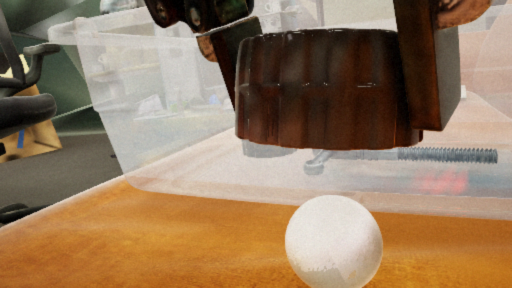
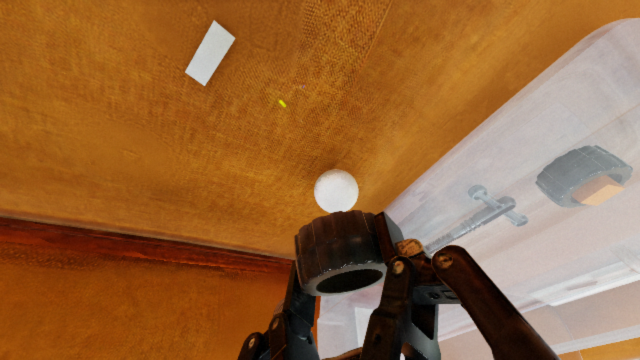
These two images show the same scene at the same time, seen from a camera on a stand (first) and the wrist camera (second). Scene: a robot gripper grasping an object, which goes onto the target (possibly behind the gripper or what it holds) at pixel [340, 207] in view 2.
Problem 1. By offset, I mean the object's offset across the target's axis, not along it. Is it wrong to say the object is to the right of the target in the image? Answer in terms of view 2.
Yes

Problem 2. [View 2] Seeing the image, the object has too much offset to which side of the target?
The left

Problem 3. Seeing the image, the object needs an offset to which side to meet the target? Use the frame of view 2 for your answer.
The right

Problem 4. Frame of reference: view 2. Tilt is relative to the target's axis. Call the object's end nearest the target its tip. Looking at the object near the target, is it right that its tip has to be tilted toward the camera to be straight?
No

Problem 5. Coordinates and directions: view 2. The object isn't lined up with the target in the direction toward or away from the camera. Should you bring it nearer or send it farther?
Farther
